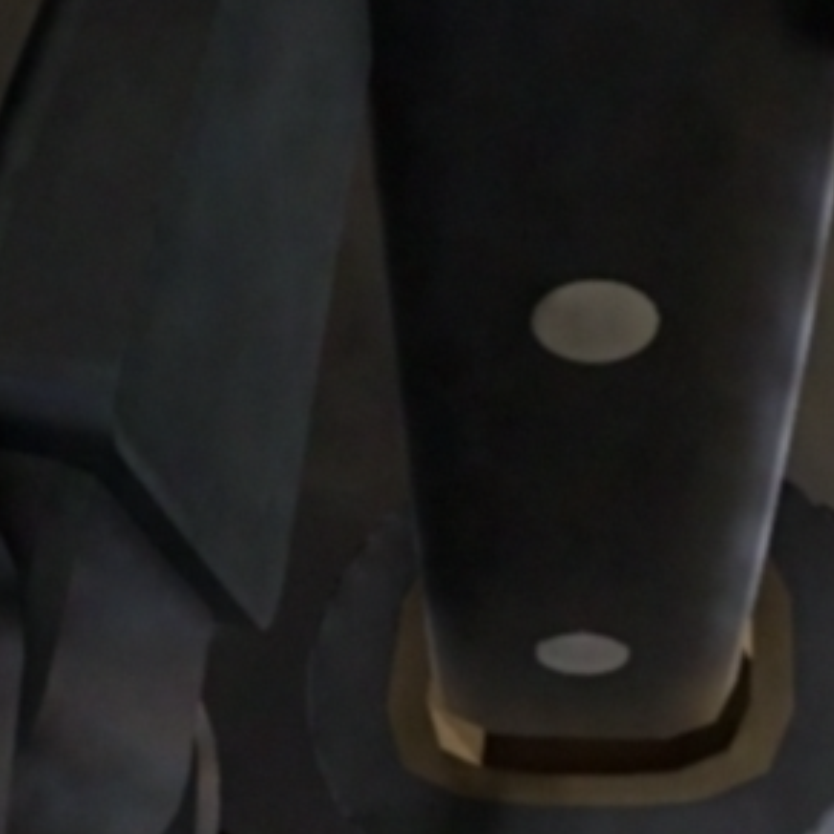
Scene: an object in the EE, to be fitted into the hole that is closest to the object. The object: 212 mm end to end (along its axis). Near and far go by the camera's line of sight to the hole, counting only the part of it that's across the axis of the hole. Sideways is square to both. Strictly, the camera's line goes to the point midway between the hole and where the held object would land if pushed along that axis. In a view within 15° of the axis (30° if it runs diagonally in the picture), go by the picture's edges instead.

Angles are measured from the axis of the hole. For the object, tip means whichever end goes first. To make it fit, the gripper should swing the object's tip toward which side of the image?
Right
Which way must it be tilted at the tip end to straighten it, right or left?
right
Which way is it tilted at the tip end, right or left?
left
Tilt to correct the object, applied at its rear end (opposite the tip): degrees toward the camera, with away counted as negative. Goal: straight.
3°
